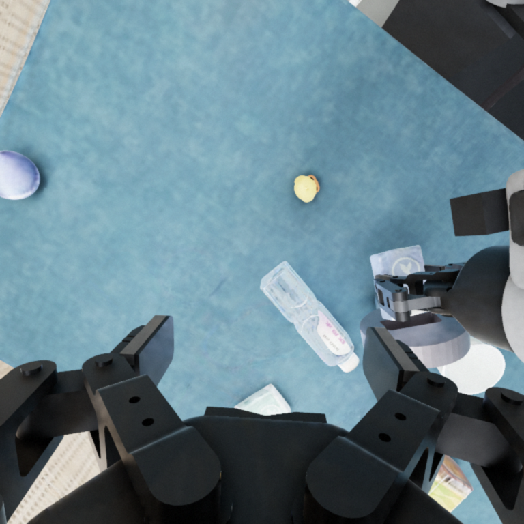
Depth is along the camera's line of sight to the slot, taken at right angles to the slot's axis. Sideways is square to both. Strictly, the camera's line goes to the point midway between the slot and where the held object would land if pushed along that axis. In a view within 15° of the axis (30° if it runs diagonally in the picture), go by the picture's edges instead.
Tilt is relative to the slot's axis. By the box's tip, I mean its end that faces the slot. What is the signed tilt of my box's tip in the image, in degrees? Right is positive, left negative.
6°

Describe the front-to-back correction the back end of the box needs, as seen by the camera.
Leaning toward the camera

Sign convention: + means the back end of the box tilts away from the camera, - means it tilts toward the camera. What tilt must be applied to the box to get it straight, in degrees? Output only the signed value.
-15
